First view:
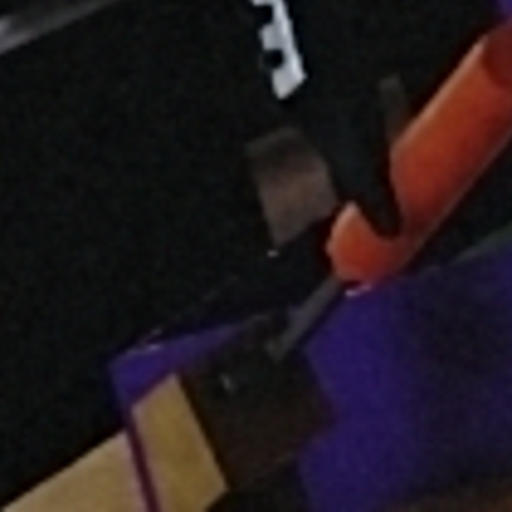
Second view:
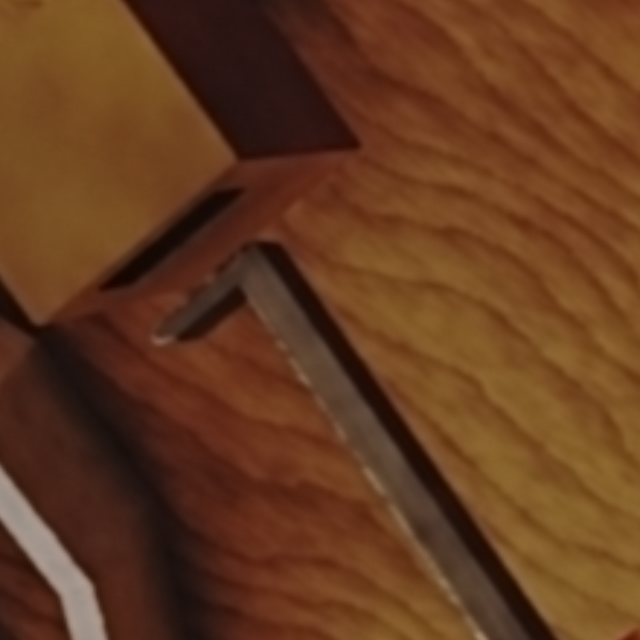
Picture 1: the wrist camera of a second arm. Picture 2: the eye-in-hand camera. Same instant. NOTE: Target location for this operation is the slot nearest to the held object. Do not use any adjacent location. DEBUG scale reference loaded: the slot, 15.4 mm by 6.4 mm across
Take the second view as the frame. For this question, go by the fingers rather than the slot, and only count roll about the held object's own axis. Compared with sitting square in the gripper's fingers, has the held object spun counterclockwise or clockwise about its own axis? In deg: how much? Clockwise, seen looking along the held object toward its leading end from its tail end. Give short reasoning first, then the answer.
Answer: Across its leading end, its midline runs from (160, 330) to (267, 239)
Square in the fingers, that would run from (156, 330) to (271, 240)
So it's rolled about 6° counterclockwise
=> counterclockwise, 6°

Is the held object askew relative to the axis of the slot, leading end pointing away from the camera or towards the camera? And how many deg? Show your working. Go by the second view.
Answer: If it were straight, the held object would be seen about 79° from end-on
It's seen about 71° from end-on
Its tail end leans 79 - 71 = 8° towards the camera, so its leading end points away from the camera
=> away, 8°

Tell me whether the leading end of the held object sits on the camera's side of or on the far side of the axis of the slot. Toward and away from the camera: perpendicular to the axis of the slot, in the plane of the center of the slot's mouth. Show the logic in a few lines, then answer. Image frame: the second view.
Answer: The second view: leading end at (214, 285), slot at (172, 239)
The first view: leading end at (253, 371), slot at (241, 367)
Let g be the gap along the axis, d the offset away from the second view's camera, and s the offset to the right in the second view
s ≈ 0.6 mm
In the second view it looks 5.9 mm out along the axis: 0.97 g + 0.22 d = 5.9
In the first view it looks 2.6 mm across the axis (down is positive): 0.79 d + 0.61 s = 2.6
Solving: g = 5.4 mm, d = 2.8 mm
=> far side

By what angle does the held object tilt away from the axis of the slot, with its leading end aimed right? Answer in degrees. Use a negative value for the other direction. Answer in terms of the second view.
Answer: 1

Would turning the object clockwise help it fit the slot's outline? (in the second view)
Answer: No.

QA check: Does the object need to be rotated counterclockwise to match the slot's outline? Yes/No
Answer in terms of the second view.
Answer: Yes

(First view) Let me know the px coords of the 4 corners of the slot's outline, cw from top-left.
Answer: (201, 374), (268, 335), (280, 360), (213, 400)

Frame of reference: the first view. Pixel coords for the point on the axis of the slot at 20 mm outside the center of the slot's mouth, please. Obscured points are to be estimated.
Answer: (279, 335)

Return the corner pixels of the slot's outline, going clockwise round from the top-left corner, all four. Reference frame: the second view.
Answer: (95, 291), (215, 192), (247, 187), (131, 283)

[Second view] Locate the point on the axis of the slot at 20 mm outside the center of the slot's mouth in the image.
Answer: (294, 409)

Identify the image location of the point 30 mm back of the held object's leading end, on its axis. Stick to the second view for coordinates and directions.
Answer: (388, 541)

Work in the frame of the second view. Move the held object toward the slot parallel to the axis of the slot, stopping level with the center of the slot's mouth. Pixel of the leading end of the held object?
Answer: (181, 240)

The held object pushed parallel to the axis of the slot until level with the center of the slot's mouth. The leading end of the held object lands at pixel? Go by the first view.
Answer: (243, 380)

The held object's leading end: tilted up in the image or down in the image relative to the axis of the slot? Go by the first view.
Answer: down

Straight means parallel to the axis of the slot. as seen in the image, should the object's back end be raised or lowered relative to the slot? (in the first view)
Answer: it should be lowered.

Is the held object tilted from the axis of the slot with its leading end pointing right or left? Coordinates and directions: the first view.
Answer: right

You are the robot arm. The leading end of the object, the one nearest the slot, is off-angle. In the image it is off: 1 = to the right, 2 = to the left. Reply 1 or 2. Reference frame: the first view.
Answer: 1
